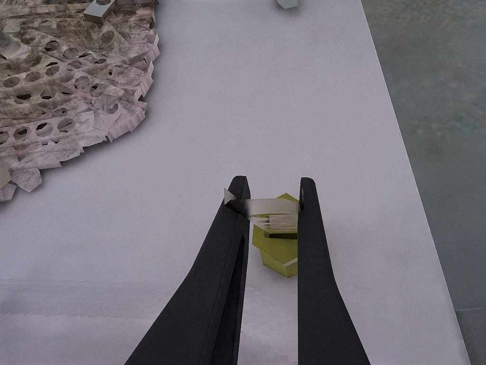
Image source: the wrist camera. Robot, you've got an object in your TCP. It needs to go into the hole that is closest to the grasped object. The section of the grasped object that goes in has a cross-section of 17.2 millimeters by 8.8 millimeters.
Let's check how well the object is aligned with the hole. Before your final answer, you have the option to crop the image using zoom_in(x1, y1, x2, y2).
zoom_in(250, 180, 350, 280)
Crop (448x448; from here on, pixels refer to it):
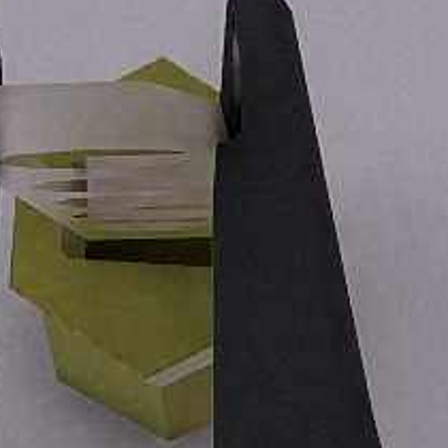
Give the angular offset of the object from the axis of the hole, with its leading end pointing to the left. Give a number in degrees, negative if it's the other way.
-0.5
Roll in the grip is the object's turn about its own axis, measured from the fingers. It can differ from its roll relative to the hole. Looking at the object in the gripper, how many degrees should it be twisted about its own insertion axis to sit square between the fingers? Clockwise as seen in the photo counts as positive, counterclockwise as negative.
4.3°
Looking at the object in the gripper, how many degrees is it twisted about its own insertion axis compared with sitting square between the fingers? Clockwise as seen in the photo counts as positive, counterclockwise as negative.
-4.3°
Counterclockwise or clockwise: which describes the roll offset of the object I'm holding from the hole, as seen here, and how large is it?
Counterclockwise, 4.9°.
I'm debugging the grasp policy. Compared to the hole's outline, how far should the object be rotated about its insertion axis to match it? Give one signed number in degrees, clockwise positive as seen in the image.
4.9°
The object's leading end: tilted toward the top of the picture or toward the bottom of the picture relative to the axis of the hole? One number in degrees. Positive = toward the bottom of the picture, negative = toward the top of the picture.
-0.6
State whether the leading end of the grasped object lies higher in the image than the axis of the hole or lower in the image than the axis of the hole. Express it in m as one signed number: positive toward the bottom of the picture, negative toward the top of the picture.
-0.0009
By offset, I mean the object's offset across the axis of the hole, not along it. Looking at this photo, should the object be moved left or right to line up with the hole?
It should be moved left.
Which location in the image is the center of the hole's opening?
(153, 214)
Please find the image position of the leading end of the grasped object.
(170, 196)
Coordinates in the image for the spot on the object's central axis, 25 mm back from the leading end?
(154, 166)
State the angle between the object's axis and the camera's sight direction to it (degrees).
6.5
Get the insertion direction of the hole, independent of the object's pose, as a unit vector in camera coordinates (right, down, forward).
[0.13, 0.19, 0.97]
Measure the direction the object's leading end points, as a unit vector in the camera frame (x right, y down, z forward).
[0.14, 0.18, 0.97]
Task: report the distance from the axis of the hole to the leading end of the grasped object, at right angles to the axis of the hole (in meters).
0.0022
